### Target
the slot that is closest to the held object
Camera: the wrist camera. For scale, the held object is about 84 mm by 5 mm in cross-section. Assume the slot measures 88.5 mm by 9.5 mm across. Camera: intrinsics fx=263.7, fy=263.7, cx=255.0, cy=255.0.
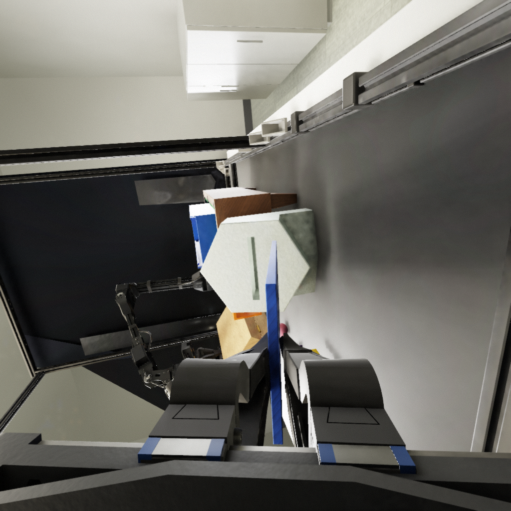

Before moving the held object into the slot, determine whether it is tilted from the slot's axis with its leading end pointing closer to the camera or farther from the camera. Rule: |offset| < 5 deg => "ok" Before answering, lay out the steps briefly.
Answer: Leading end at (275, 275)
50 mm back along its center line: (275, 286)
If it were straight, that would be at (274, 293)
The difference has a component of 7.0 px closer to the camera
At about 0.89 px/mm, that's 7.0 / 0.89 = 7.9 mm
Its rear end leans asin(7.9 / 50) = 9° that way, so its leading end points farther from the camera
Final answer: farther
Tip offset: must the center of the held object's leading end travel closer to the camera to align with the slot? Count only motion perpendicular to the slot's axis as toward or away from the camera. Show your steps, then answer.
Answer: Leading end at (275, 275), slot at (253, 269)
Gap along the axis ≈ 25.3 mm
Pushed straight in, it lands at (276, 267)
Its miss has a component of 6.4 px closer to the camera
Scale that way ≈ 0.72 px/mm
Offset = 6.4 / 0.72 = 8.9 mm
Final answer: no
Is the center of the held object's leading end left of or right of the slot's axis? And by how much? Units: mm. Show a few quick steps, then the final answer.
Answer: Leading end at (275, 275), slot at (253, 269)
Gap along the axis ≈ 25.3 mm
Pushed straight in, it lands at (276, 267)
Its miss has a component of 22.1 px right
Scale that way ≈ 0.77 px/mm
Offset = 22.1 / 0.77 = 28.7 mm
Final answer: 28.7 mm right
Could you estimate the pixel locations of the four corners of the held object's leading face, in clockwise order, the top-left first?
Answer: (272, 240), (276, 240), (279, 308), (275, 308)
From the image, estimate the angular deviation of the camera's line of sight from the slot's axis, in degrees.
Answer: 22
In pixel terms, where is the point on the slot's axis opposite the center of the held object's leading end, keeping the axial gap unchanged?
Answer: (251, 277)
